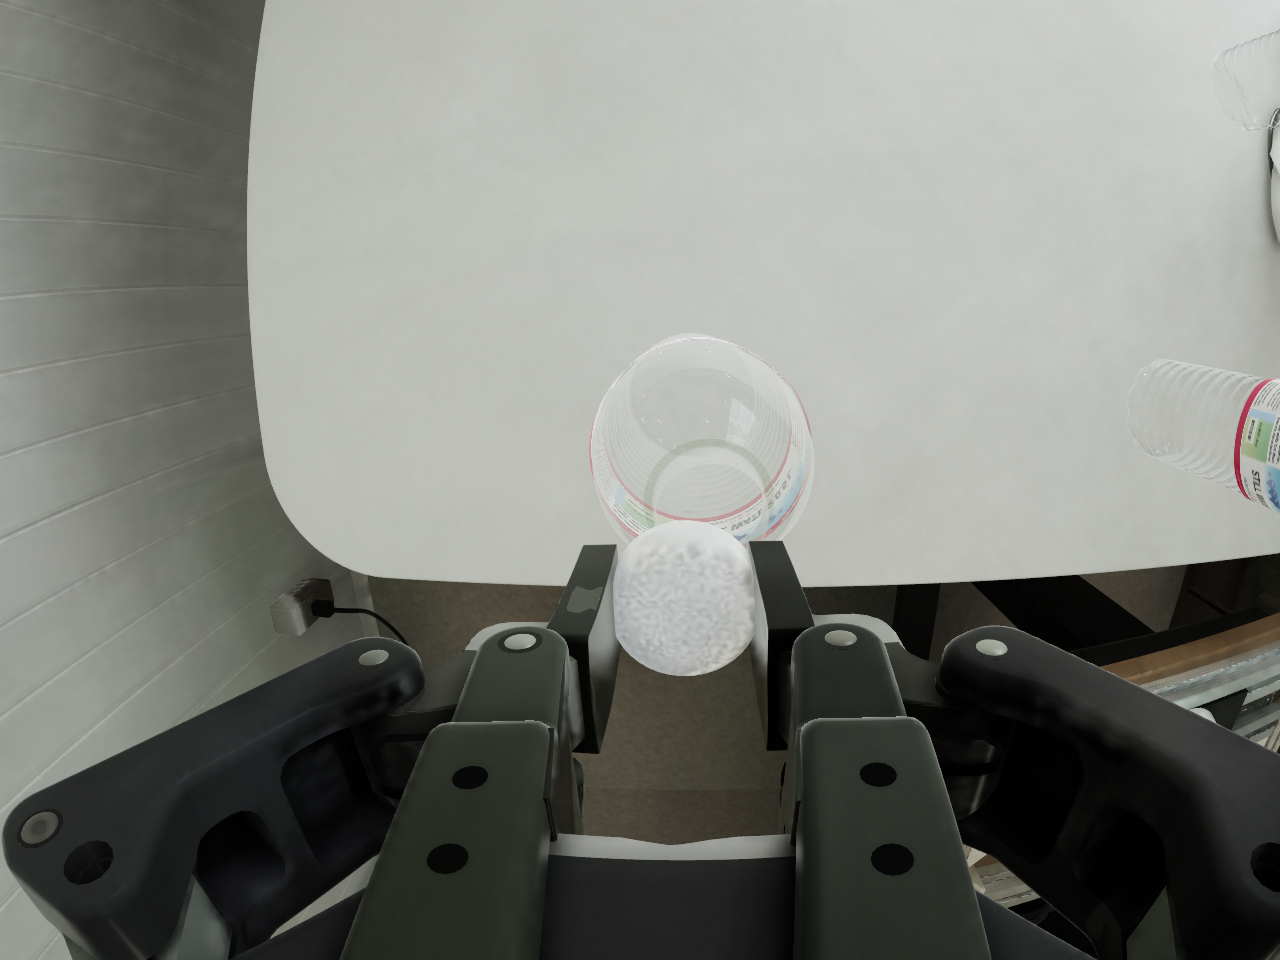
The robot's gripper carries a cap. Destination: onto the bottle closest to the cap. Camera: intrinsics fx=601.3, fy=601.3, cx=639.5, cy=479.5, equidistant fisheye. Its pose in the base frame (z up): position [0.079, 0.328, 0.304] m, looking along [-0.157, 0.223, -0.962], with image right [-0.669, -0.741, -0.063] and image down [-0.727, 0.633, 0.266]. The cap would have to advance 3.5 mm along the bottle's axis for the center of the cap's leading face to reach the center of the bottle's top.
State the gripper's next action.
Move the cap 6.1 mm to the right and 12.6 mm toward the viewer. Then push it straight on.
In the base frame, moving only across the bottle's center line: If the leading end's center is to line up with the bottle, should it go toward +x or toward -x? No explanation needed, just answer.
+x
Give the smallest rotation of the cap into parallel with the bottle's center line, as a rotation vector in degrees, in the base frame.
[0, -2, 0]
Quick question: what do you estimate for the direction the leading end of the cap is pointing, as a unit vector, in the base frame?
[-0.03, 0.00, -1.00]
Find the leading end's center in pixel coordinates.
(685, 588)
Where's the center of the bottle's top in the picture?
(711, 519)
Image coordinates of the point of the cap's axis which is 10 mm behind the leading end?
(684, 610)
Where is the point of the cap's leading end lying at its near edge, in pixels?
(679, 519)
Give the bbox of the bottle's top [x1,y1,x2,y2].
[654, 463, 768, 572]
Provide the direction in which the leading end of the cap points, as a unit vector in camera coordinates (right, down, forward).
[0.08, -0.24, 0.97]
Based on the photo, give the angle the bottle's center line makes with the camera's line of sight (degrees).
19 degrees
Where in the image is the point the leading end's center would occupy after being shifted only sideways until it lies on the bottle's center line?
(712, 525)
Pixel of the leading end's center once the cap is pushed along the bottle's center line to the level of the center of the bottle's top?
(685, 580)
